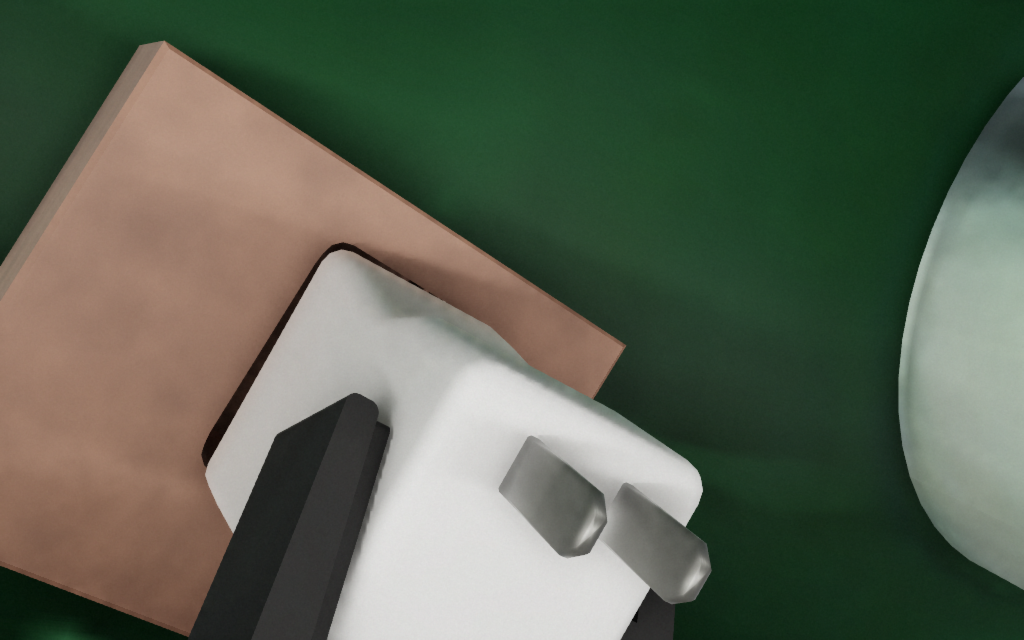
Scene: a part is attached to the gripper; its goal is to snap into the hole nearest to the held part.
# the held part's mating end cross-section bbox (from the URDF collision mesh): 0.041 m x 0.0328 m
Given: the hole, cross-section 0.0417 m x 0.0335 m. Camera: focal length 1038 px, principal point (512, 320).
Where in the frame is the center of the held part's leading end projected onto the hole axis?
(363, 408)

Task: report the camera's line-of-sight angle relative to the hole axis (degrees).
23 degrees

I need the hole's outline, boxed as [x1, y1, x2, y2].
[191, 233, 498, 545]

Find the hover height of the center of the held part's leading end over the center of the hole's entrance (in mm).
7.0 mm

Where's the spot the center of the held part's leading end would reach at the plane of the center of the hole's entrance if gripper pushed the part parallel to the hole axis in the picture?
(344, 389)

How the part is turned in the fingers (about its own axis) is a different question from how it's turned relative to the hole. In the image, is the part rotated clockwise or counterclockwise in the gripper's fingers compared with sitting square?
counterclockwise

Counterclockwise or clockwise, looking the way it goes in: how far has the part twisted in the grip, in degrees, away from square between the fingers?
counterclockwise, 2 degrees

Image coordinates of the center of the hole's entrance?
(352, 395)

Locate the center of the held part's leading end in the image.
(355, 402)

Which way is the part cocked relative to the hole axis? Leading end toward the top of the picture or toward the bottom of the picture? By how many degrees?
up, 1 degree

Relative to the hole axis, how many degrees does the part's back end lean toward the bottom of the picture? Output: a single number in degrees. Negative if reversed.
1

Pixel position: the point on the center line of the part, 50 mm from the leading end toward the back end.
(463, 540)

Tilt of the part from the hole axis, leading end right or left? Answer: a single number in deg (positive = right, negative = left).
1

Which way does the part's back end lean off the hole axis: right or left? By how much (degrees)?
left, 1 degree

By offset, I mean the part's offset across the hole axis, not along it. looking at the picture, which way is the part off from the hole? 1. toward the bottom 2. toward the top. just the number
2

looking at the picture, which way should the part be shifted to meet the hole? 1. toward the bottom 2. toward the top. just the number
1

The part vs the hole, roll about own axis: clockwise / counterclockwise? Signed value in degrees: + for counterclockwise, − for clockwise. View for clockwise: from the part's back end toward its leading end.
3

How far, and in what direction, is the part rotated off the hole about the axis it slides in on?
3 degrees counterclockwise
